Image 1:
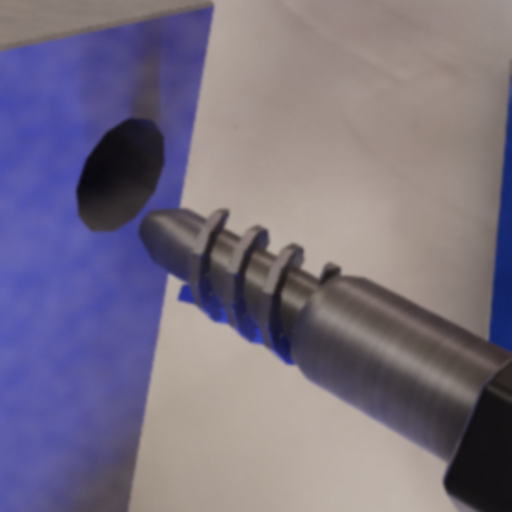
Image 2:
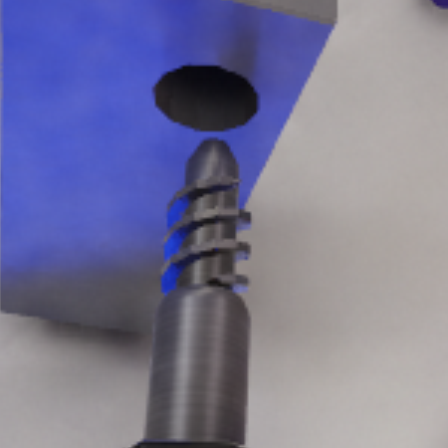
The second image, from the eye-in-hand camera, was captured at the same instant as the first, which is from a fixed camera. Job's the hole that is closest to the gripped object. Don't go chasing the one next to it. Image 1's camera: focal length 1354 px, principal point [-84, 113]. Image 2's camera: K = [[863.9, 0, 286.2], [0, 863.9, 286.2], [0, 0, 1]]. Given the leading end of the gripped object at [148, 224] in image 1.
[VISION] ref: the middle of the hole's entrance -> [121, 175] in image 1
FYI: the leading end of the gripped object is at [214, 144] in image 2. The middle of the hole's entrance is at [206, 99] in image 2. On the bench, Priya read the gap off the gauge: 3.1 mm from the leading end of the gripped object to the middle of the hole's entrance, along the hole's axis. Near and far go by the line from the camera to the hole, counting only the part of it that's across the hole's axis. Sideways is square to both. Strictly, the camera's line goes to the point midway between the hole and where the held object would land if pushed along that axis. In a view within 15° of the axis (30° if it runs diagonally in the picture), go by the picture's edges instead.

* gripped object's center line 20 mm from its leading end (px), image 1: [280, 297]
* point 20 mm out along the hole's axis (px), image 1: [249, 244]
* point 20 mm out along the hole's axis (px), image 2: [193, 220]
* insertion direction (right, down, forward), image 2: [0.04, -0.90, 0.44]
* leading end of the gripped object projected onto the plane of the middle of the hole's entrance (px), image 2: [215, 127]
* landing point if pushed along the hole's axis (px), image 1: [130, 213]
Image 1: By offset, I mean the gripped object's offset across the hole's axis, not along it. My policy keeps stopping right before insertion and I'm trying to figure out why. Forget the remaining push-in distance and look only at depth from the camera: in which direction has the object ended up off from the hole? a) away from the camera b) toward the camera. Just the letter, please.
a
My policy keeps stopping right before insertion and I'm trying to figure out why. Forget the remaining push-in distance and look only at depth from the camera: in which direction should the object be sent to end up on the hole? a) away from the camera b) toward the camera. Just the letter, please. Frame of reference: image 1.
b
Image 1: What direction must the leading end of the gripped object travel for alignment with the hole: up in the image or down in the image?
up
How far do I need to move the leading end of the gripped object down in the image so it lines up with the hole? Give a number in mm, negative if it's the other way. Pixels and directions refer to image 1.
-3.6
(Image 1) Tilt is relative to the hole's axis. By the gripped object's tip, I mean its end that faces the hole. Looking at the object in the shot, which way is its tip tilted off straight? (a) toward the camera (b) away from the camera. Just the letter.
a
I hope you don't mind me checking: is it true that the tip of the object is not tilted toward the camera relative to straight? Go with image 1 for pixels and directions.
No
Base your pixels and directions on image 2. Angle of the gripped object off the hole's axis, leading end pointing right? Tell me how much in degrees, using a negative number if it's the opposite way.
-1
